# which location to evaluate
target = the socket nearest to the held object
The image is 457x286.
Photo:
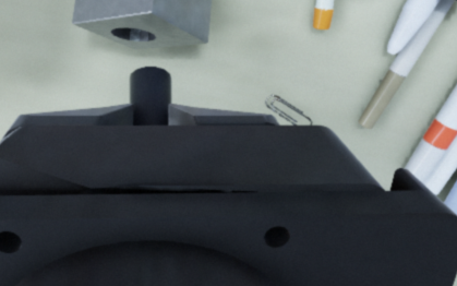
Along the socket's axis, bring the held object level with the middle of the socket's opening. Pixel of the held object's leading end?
(154, 40)
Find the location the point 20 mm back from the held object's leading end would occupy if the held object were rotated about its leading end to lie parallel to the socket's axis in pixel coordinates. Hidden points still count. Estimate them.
(145, 124)
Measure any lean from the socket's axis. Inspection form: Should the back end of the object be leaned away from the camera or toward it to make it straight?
The back end should be leaned 24° away from the camera.
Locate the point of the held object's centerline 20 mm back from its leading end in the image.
(150, 119)
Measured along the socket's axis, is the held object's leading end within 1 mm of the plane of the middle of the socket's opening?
no
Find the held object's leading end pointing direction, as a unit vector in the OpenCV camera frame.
[-0.05, -0.84, 0.54]
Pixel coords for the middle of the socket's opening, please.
(133, 35)
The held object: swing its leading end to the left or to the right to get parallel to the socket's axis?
right
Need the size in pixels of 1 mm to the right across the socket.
2.4
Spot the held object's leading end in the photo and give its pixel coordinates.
(150, 78)
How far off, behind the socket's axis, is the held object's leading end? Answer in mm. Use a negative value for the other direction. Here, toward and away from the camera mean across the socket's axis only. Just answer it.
4
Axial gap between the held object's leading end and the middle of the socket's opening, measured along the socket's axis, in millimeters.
17 mm
